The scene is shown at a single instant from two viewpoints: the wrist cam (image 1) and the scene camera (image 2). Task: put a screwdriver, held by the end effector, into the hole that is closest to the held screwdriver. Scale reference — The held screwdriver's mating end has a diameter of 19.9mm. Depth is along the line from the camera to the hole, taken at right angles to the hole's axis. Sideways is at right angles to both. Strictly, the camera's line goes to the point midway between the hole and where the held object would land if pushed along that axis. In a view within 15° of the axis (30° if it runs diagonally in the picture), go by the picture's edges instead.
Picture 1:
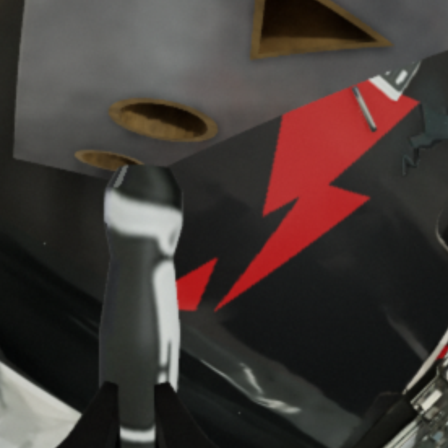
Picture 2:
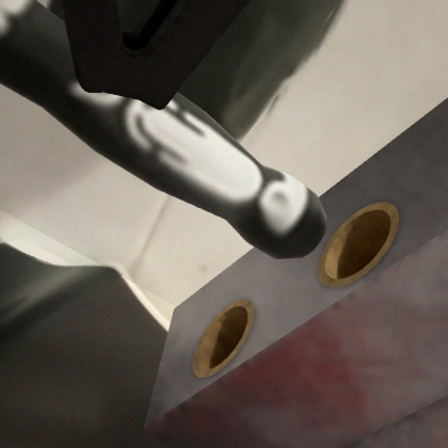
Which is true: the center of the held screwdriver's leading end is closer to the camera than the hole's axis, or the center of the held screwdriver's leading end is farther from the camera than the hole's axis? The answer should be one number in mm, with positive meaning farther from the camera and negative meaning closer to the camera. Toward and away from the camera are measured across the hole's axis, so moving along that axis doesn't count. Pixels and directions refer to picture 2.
3.3
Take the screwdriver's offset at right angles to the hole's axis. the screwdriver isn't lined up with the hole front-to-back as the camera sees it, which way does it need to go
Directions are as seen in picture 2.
forward, toward the camera
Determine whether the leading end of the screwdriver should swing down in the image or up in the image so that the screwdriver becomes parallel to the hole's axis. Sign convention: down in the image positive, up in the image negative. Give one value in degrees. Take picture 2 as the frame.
5
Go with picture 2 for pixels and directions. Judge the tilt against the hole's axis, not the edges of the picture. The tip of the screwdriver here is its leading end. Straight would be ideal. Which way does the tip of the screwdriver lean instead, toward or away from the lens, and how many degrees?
Away from the lens, 8°
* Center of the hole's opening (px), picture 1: (162, 122)
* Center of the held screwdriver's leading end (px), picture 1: (144, 169)
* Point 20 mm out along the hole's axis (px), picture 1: (147, 200)
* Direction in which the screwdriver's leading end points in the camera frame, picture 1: [0.03, -1.00, -0.03]
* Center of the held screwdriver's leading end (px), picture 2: (307, 234)
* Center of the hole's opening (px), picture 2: (356, 243)
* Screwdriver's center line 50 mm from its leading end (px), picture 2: (150, 130)
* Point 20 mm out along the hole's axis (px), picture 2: (303, 197)
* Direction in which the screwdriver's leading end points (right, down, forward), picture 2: [0.75, 0.47, 0.47]
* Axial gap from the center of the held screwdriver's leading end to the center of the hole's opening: 10.9 mm
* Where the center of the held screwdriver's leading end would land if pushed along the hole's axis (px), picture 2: (335, 258)
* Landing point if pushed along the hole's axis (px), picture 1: (152, 129)
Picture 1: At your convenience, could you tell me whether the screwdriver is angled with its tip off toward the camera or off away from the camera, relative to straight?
Toward
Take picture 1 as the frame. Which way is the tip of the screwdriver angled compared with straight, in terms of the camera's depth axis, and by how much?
Toward the camera, 4°
